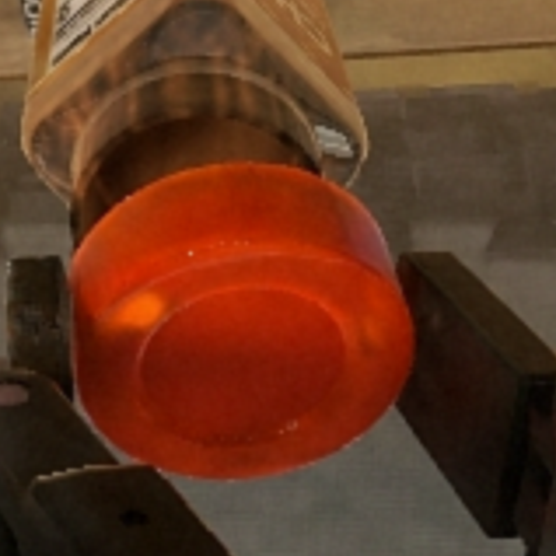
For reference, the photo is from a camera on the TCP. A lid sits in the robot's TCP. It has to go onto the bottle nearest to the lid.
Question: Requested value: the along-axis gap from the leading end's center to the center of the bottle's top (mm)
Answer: 12.2 mm

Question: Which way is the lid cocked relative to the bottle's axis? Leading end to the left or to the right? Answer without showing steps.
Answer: left

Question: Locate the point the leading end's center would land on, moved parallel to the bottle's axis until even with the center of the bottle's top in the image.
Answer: [220, 245]

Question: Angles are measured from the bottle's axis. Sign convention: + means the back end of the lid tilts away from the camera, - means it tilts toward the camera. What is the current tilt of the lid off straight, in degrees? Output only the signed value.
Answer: +7

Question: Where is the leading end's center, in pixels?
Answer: [225, 293]

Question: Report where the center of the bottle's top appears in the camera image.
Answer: [197, 223]

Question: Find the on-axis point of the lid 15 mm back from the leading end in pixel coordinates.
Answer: [243, 370]

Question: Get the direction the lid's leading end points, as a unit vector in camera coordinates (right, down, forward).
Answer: [0.00, -0.64, 0.77]

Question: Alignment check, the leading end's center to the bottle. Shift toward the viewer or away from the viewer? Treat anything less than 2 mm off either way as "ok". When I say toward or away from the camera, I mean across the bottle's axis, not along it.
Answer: toward

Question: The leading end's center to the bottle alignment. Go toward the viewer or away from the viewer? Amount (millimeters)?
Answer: toward, 4.2 mm
